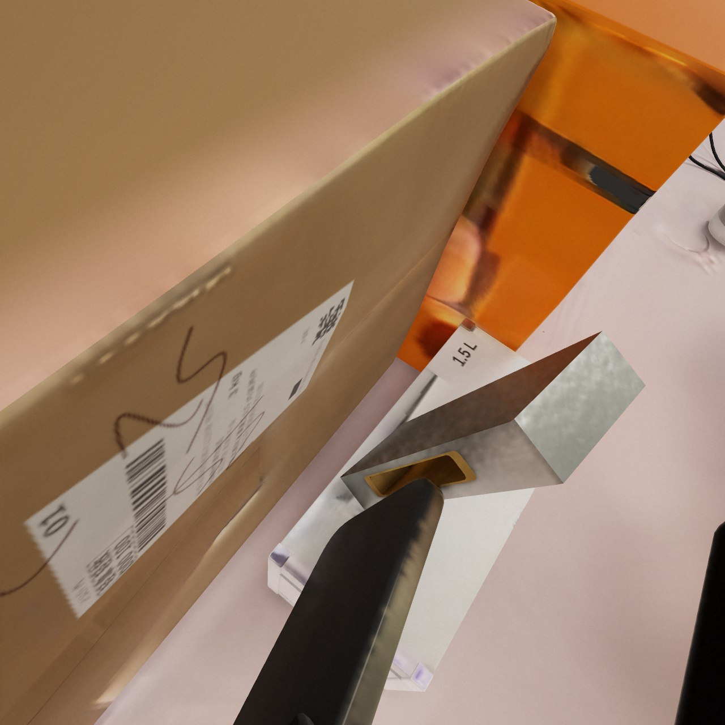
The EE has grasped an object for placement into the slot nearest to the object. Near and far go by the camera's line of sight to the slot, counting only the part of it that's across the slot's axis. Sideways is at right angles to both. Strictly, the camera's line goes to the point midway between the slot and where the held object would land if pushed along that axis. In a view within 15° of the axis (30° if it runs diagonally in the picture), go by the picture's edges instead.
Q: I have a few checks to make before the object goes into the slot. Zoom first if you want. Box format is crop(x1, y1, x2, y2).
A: crop(160, 345, 540, 725)
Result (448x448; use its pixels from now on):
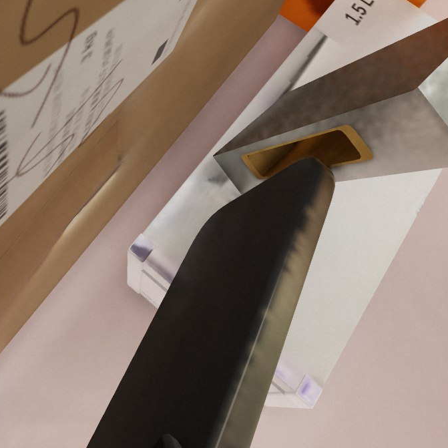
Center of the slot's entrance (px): (295, 157)
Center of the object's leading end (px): (268, 190)
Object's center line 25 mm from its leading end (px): (243, 247)
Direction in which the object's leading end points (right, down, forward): [0.37, -0.56, 0.74]
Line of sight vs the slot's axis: 66 deg
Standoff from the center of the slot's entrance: 10.7 mm
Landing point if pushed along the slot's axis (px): (287, 172)
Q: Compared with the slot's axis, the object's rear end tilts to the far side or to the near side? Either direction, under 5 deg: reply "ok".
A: Near side
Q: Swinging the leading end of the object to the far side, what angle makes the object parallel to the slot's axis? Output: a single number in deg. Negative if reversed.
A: -18
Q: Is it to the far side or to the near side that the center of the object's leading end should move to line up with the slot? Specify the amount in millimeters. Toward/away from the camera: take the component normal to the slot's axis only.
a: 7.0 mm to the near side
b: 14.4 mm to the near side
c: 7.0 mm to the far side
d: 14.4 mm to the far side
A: b
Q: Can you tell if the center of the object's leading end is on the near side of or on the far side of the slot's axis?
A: Far side
